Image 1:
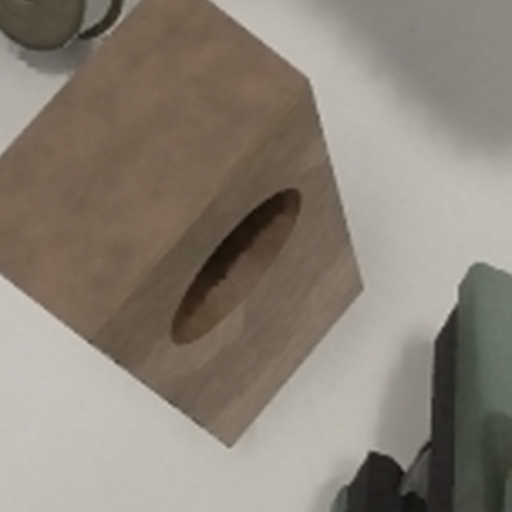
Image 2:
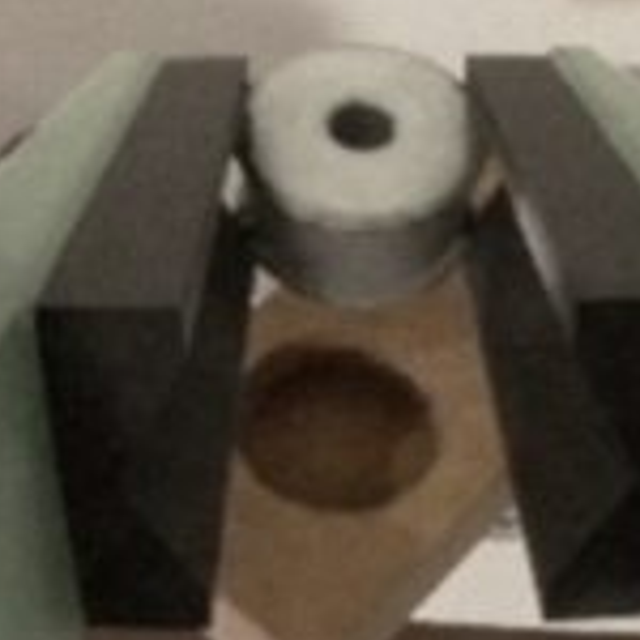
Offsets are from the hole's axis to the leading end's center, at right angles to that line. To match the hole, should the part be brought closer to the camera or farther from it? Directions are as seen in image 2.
Closer
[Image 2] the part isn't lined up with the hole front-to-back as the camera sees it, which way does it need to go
forward, toward the camera
